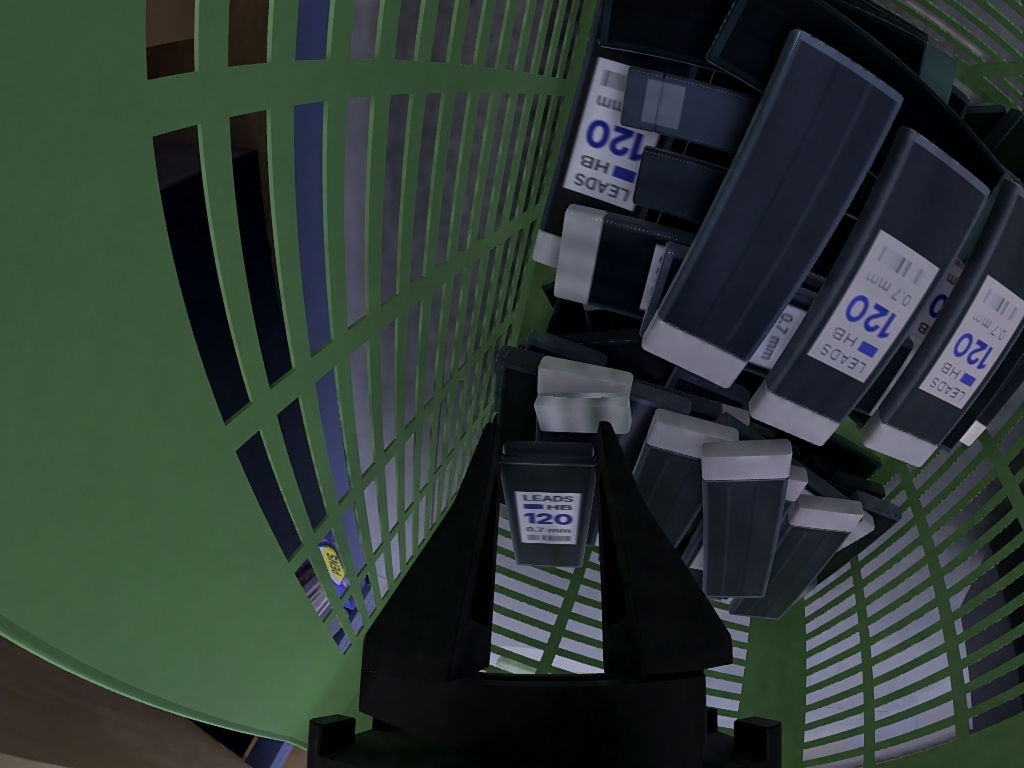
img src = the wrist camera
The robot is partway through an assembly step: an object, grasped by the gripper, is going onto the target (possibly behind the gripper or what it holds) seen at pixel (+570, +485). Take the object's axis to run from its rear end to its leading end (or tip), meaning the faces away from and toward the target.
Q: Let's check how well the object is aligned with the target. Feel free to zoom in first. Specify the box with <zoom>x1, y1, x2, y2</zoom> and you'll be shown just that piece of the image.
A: <zoom>420, 360, 710, 650</zoom>
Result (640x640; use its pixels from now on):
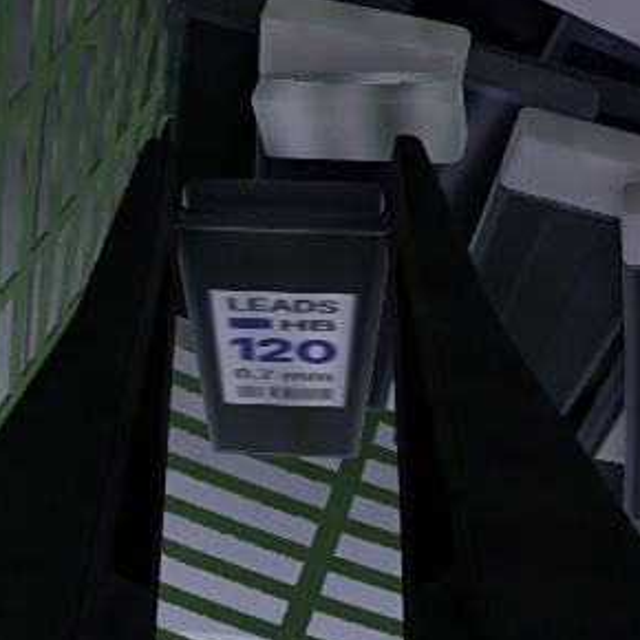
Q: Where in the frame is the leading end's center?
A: (286, 325)
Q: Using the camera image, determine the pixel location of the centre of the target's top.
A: (331, 277)
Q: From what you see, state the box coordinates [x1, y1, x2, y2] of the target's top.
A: [243, 82, 453, 416]
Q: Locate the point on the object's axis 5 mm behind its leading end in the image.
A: (284, 350)
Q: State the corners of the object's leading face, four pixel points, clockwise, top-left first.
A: (175, 172), (393, 178), (358, 425), (214, 420)
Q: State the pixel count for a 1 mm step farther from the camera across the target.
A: 3.3
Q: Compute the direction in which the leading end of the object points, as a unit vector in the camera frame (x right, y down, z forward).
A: [0.09, -0.72, 0.69]
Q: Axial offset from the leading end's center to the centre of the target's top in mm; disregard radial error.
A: 12.0 mm
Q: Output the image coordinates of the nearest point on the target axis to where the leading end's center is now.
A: (314, 327)
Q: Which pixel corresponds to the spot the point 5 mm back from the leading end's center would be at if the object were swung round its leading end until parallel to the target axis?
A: (278, 347)
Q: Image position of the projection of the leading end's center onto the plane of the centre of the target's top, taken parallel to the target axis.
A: (303, 276)
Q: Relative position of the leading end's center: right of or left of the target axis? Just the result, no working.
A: Left
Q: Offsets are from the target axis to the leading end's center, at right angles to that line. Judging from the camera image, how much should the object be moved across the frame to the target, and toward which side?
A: 5.0 mm toward the right
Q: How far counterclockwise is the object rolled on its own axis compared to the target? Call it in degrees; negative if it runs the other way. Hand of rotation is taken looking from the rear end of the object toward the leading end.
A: 2
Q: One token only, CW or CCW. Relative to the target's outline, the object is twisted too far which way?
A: CCW
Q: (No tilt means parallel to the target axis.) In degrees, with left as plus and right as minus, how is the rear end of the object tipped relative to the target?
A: -14°
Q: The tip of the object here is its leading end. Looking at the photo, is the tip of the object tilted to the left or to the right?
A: To the left.
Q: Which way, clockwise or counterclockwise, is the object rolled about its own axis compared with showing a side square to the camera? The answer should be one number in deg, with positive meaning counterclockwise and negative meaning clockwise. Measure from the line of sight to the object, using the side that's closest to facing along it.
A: 2
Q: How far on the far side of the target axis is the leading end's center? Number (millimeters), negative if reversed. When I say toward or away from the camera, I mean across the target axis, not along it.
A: 2.5
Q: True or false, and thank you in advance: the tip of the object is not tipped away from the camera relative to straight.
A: True
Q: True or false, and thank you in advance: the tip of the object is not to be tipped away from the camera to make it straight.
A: False
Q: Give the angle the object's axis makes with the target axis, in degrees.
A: 15
